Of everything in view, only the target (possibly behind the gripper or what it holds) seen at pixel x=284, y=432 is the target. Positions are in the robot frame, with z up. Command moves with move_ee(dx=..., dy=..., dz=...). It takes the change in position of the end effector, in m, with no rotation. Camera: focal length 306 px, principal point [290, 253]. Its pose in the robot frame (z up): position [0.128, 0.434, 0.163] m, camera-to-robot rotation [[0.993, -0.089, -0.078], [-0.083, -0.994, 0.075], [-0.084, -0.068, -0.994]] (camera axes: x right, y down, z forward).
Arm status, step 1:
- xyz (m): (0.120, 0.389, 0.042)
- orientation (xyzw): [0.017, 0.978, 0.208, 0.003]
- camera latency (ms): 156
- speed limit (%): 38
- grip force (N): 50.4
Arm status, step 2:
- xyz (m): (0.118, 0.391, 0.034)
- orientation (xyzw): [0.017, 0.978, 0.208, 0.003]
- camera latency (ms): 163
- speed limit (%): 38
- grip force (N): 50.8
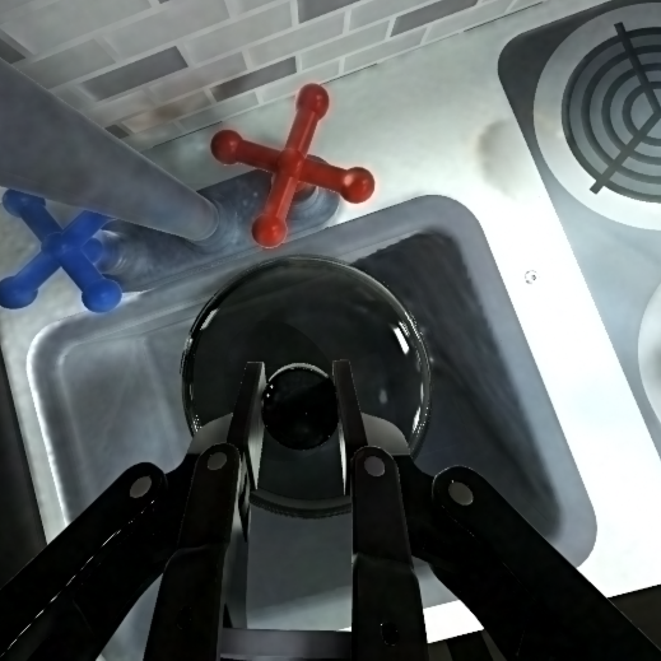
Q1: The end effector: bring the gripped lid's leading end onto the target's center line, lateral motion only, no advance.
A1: move_ee(dx=-0.013, dy=-0.030, dz=0.000)

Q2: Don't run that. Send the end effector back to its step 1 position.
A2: move_ee(dx=0.002, dy=-0.002, dz=0.008)
